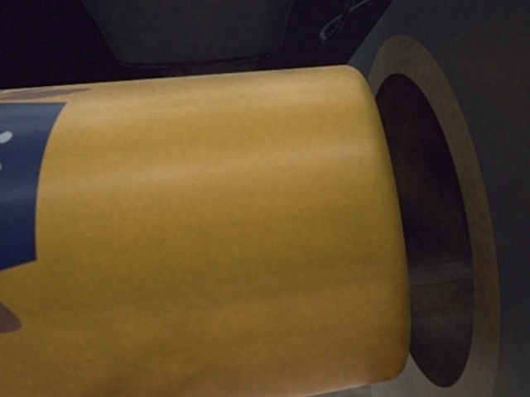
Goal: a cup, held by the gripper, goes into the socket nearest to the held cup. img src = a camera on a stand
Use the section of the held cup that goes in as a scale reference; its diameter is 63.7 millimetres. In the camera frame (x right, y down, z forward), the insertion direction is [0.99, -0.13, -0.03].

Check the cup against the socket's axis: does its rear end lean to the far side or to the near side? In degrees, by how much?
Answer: 5 degrees to the far side
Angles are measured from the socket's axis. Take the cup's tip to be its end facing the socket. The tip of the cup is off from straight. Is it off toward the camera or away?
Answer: toward
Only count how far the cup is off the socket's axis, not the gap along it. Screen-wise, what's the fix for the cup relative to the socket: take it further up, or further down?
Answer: Take it further down on the screen.
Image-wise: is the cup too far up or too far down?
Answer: Too far up
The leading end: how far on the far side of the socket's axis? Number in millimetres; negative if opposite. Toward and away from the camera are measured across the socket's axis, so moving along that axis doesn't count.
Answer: -8.5
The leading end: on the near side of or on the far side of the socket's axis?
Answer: Near side
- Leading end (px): x=376, y=217
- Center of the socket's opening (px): x=403, y=226
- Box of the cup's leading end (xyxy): [352, 67, 414, 374]
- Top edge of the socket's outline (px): x=381, y=83
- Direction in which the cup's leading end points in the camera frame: [0.98, -0.14, -0.12]
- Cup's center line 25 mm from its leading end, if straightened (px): x=250, y=233
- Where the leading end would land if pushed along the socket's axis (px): x=413, y=212
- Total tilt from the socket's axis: 5 degrees
